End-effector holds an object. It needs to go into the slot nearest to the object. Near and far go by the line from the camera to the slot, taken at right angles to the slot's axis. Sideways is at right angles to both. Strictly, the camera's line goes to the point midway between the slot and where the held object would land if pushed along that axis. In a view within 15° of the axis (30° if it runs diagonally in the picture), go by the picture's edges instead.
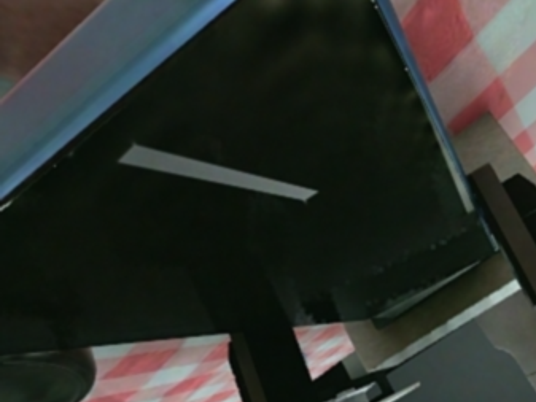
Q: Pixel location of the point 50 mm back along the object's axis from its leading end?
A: (394, 273)
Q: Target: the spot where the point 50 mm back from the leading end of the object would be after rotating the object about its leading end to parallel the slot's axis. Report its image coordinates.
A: (389, 264)
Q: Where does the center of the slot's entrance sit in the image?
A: (433, 284)
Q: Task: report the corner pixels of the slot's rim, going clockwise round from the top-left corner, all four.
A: (369, 317), (494, 233), (505, 248), (377, 332)
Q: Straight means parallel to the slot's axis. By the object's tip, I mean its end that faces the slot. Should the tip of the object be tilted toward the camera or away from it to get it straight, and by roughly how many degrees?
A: Toward the camera, 4°
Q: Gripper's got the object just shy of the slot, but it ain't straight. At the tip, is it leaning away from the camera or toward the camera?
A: Away
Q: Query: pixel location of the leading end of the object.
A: (426, 281)
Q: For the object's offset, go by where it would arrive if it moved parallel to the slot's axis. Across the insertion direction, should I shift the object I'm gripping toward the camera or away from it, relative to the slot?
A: I should shift it toward the camera.
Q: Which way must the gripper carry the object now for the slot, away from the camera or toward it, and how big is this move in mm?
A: Toward the camera, 3.5 mm.
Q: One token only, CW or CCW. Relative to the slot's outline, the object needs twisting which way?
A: CCW
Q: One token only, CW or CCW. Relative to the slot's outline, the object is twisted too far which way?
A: CW
